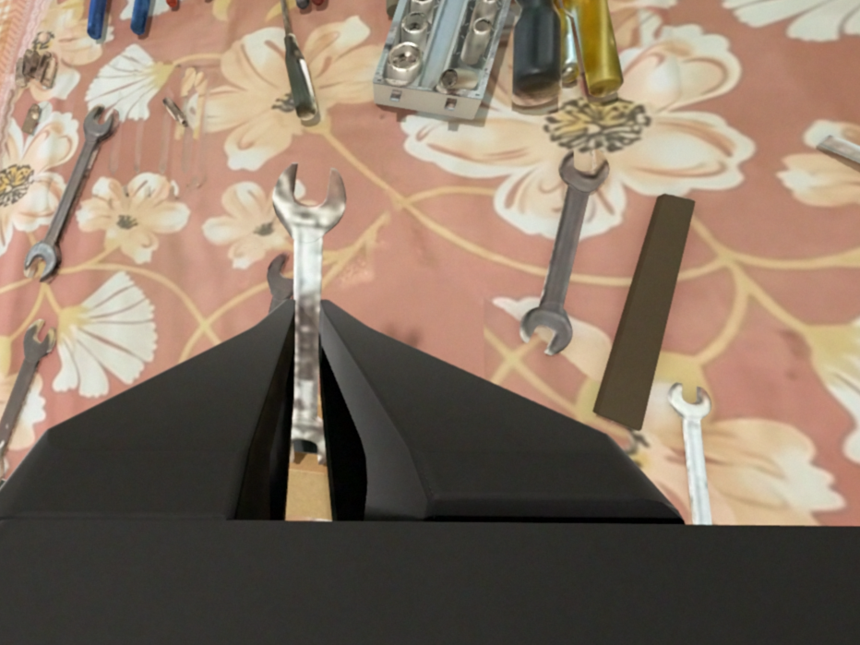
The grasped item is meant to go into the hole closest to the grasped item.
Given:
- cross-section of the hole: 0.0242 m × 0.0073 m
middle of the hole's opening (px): x=303, y=444
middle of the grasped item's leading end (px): x=304, y=461
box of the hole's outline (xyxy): [270, 434, 336, 455]
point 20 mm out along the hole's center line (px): x=299, y=397
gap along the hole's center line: 3.5 mm
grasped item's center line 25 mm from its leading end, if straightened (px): x=298, y=396
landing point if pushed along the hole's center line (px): x=305, y=469
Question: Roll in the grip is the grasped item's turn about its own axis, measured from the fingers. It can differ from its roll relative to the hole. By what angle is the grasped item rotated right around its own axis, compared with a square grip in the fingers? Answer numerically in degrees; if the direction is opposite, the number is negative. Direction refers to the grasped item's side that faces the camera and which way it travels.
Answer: -6
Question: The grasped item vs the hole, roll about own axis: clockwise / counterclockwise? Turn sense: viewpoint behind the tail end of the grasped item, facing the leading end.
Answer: counterclockwise
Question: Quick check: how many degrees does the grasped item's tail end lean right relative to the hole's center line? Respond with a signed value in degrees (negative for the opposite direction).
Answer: 5
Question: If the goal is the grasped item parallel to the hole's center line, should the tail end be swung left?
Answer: yes
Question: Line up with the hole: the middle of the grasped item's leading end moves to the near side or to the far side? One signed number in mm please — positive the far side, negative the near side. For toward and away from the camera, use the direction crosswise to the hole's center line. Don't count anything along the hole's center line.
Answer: 11.7
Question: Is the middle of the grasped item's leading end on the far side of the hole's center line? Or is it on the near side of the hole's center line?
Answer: near side
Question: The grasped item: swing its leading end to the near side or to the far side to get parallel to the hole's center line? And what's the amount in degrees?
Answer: 9° to the near side
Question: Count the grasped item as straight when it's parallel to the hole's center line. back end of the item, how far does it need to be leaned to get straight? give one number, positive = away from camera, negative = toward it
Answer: +9°
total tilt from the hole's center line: 10°
